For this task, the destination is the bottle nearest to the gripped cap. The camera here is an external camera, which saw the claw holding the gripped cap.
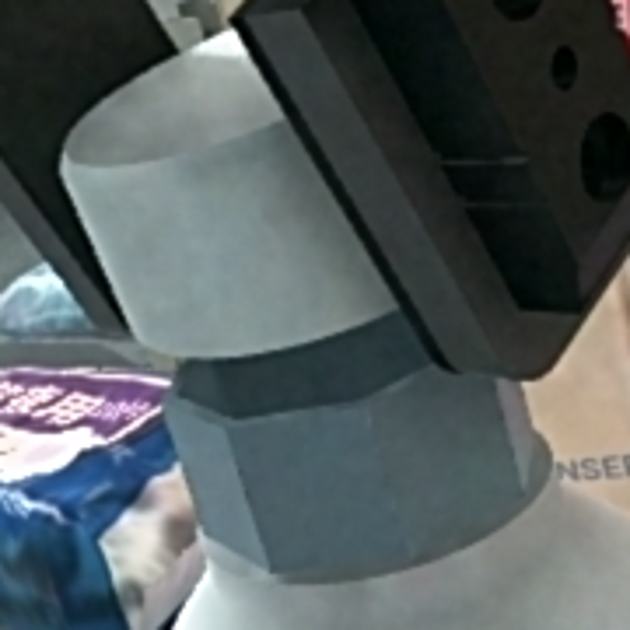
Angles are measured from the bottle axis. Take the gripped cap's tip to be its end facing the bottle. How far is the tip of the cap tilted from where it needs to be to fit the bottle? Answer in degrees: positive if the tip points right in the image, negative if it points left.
+4.3°

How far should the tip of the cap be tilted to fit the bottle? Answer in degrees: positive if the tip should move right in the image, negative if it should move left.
-4.3°

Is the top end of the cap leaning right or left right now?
Left

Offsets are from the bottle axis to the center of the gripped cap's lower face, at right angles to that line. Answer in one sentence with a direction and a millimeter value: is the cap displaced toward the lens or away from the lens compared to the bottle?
It is displaced 4.2 mm away from the lens.

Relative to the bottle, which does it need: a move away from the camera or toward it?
toward

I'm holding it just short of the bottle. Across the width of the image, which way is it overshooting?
To the right.

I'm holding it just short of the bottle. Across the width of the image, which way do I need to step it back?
To the left.

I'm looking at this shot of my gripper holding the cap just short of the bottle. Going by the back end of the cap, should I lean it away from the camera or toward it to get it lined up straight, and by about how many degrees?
Away from the camera, 4.7°
